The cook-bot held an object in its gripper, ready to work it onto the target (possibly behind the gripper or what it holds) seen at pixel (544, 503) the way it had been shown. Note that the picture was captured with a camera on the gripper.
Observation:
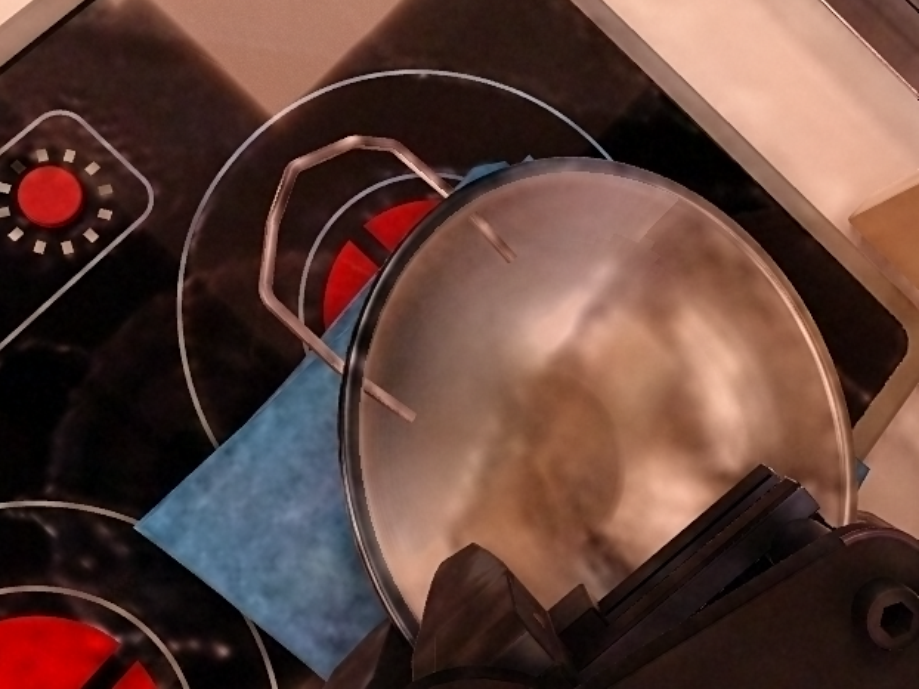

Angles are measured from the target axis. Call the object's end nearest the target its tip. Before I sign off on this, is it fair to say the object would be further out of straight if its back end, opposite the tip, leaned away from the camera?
Yes

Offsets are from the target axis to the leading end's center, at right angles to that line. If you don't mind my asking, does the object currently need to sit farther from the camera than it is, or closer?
farther

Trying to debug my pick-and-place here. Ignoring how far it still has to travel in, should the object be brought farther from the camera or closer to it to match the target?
Farther

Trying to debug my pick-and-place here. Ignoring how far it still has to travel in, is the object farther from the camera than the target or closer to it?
Closer

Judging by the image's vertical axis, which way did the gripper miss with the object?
Up

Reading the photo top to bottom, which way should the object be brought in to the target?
Toward the bottom

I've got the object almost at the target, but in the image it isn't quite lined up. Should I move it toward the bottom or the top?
bottom
